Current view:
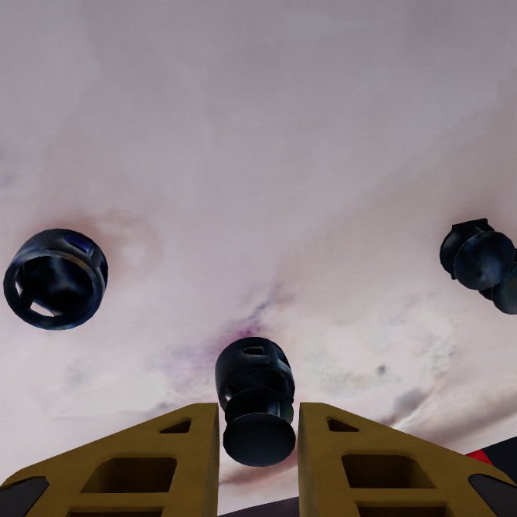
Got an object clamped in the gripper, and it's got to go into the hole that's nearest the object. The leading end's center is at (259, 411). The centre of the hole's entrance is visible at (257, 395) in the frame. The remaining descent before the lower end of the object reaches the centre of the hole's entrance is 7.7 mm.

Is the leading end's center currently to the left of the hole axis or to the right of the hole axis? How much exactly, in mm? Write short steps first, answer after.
Leading end at (259, 411), hole at (257, 395)
Gap along the axis ≈ 7.7 mm
Pushed straight in, it lands at (253, 385)
Its miss has a component of 2.3 px to the left
Scale that way ≈ 4.87 px/mm
Offset = 2.3 / 4.87 = 0.5 mm
Answer: left, 0.5 mm
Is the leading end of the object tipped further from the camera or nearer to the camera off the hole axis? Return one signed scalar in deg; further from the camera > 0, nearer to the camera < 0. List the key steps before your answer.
Leading end at (259, 411)
10 mm back along its center line: (259, 455)
If it were straight, that would be at (268, 451)
The difference has a component of 3.0 px further from the camera
At about 4.18 px/mm, that's 3.0 / 4.18 = 0.7 mm
Its back end leans asin(0.7 / 10) = 4° that way, so its leading end points nearer to the camera
Answer: -4
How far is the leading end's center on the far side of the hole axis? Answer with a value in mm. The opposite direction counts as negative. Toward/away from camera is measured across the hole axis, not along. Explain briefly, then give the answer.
Leading end at (259, 411), hole at (257, 395)
Gap along the axis ≈ 7.7 mm
Pushed straight in, it lands at (253, 385)
Its miss has a component of 10.2 px nearer to the camera
Scale that way ≈ 3.8 px/mm
Offset = 10.2 / 3.8 = 2.7 mm
Answer: -2.7
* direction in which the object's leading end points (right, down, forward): [-0.01, -0.52, 0.85]
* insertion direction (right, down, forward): [-0.17, -0.43, 0.89]
